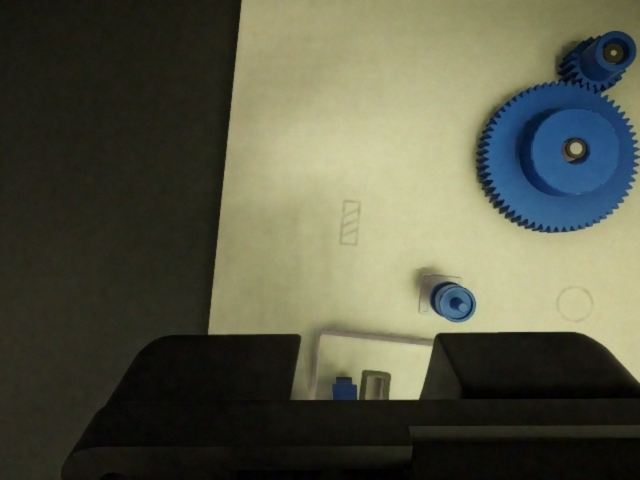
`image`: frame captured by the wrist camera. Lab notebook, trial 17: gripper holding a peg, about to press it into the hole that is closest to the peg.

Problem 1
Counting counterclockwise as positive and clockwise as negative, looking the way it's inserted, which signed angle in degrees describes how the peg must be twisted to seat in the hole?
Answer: -5°
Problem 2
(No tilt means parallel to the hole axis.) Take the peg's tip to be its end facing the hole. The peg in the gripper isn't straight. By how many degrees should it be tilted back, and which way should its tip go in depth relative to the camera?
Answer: 6°, tip away from the camera
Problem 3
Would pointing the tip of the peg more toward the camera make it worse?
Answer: Yes
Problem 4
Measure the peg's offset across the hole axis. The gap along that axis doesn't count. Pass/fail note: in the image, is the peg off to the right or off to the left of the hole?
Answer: Off to the left
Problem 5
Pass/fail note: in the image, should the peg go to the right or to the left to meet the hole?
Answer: To the right
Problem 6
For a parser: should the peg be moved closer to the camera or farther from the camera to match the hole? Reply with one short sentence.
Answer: It should be moved farther from the camera.
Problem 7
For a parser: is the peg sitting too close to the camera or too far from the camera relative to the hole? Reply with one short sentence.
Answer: It is too close to the camera.
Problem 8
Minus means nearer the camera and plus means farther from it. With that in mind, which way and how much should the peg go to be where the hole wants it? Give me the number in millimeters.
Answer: +3 mm
